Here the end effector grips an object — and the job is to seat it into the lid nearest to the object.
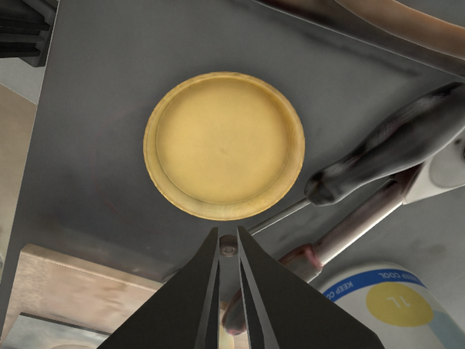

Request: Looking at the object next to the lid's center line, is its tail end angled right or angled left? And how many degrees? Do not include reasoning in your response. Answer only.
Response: 0°
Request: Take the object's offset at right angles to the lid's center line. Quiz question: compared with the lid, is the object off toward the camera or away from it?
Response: Away from it
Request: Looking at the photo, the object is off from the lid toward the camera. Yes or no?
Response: No
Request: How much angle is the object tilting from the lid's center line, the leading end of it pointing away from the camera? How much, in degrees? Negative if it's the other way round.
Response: -8
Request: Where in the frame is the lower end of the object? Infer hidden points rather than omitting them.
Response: (228, 240)
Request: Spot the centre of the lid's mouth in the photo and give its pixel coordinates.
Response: (225, 159)
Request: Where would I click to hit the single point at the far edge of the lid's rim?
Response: (228, 219)
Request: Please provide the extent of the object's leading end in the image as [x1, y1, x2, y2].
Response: [217, 233, 239, 247]
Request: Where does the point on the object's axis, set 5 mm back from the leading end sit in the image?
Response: (228, 249)
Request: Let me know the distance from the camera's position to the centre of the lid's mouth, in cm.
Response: 13.1 cm
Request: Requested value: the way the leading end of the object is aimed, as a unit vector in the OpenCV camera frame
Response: [-0.06, -0.60, 0.80]
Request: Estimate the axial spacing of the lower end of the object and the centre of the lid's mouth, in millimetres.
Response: 31 mm
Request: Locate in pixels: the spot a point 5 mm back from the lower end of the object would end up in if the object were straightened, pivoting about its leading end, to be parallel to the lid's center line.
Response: (228, 248)
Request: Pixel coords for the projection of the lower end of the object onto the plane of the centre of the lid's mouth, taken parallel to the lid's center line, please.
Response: (226, 204)
